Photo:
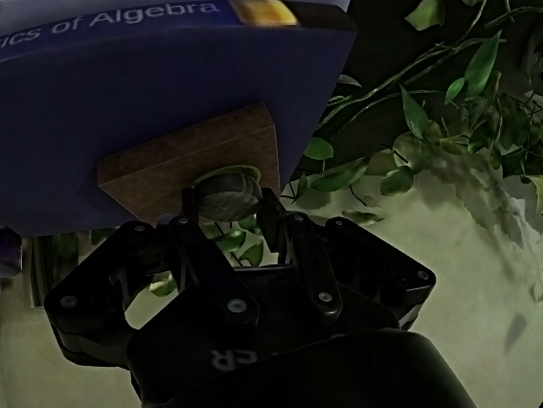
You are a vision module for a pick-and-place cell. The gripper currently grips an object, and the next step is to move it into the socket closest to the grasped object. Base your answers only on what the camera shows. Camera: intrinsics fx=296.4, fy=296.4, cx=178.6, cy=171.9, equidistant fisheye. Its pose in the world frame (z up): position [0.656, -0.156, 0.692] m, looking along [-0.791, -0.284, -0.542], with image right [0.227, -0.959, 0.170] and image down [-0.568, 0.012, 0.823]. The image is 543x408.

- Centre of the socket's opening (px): (224, 185)
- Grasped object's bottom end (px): (225, 187)
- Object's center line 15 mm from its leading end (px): (227, 209)
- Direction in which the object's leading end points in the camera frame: [0.00, -0.79, 0.62]
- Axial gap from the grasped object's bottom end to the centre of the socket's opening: 4.0 mm
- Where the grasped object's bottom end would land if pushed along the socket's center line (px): (223, 182)
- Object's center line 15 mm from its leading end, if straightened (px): (231, 210)
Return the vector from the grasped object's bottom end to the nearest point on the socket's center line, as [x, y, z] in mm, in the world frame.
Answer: [-3.8, -2.2, 0.0]
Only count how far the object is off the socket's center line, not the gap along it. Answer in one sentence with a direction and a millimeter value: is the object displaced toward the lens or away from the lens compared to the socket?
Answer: It is displaced 4.4 mm toward the lens.
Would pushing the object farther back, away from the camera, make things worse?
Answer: No
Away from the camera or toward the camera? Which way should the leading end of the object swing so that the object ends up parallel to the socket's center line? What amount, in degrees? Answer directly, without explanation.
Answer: Toward, 7°
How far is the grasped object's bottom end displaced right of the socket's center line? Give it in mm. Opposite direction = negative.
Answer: -0.1
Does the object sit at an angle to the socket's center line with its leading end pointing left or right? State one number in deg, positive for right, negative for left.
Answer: 8
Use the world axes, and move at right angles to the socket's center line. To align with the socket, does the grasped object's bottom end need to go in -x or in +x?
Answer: -x
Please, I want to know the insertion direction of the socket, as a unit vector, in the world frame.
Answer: [0.00, 0.00, -1.00]
